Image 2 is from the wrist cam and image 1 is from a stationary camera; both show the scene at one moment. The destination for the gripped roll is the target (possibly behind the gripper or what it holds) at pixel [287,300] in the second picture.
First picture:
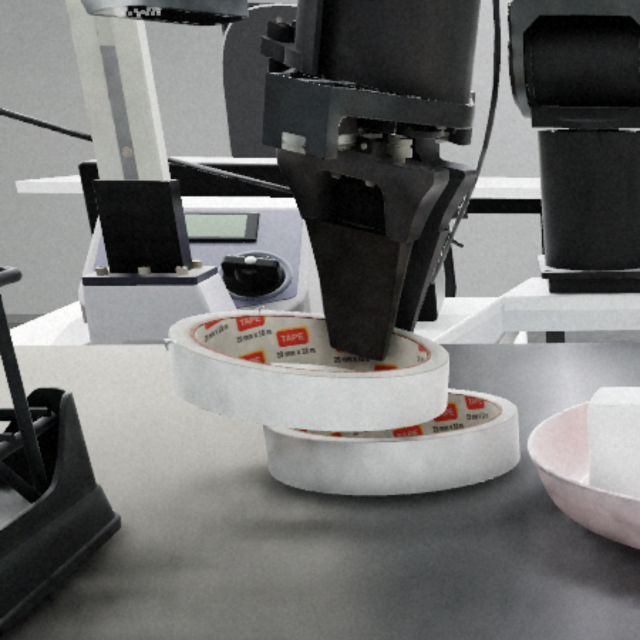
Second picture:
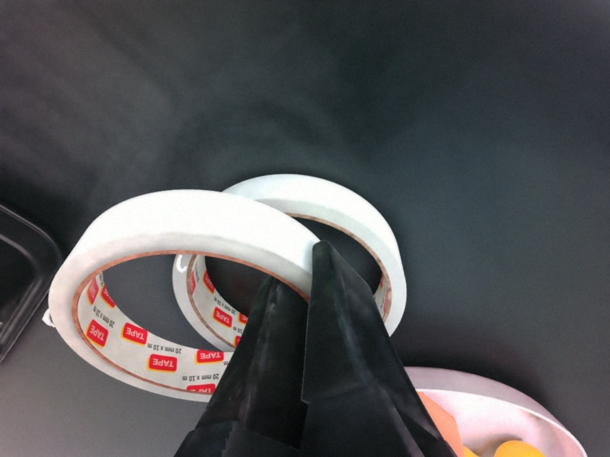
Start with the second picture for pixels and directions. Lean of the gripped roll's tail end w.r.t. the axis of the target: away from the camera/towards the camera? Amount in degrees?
Away, 6 degrees
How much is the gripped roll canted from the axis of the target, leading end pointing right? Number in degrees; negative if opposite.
-6
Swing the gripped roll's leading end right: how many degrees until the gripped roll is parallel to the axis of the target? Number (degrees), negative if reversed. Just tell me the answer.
6
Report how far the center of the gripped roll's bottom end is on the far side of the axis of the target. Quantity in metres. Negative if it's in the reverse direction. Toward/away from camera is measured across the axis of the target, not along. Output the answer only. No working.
-0.0028
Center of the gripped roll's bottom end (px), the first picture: x=314, y=392
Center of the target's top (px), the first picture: x=392, y=411
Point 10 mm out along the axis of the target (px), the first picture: x=390, y=384
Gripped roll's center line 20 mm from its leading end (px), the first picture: x=314, y=335
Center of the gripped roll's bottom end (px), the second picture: x=214, y=294
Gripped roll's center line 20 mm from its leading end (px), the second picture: x=202, y=343
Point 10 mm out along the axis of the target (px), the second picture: x=284, y=319
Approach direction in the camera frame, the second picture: [0.08, -0.55, 0.83]
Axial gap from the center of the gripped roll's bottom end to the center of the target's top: 0.0093 m
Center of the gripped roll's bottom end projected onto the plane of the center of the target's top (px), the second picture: x=221, y=277
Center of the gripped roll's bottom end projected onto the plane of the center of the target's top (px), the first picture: x=317, y=418
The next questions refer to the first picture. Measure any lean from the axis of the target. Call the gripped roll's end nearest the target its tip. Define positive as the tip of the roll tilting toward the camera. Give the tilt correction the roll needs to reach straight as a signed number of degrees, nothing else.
4
